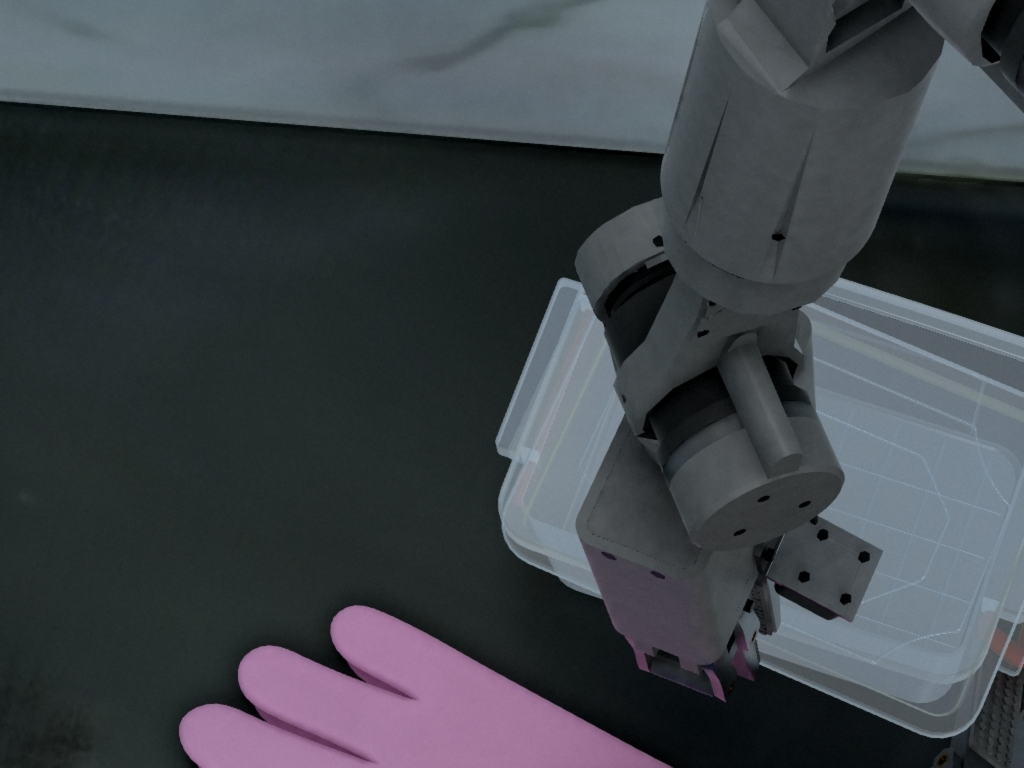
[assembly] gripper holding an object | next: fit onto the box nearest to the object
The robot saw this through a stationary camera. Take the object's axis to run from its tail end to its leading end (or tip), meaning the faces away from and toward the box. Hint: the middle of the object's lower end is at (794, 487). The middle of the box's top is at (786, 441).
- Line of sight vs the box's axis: 20°
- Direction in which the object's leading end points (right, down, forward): [-0.03, 0.32, 0.95]
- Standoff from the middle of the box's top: 14.0 mm
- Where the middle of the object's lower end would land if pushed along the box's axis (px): (794, 499)

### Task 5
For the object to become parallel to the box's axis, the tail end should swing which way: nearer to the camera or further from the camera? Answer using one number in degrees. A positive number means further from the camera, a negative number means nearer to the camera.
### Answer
3

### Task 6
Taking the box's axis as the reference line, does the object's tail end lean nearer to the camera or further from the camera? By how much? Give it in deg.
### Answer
Nearer, 3°

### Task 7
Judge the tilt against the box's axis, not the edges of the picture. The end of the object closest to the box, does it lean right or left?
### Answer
It leans left.

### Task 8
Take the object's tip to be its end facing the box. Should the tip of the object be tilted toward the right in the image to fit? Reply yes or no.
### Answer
yes

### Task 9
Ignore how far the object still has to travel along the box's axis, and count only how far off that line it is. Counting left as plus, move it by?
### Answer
2.6 mm

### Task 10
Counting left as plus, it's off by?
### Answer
-2.6 mm

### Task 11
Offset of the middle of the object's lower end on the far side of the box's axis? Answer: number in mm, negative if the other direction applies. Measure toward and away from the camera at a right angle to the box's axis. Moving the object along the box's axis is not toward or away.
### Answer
-23.2

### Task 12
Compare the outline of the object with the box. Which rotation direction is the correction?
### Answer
Counterclockwise

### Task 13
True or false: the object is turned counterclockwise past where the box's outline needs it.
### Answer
False
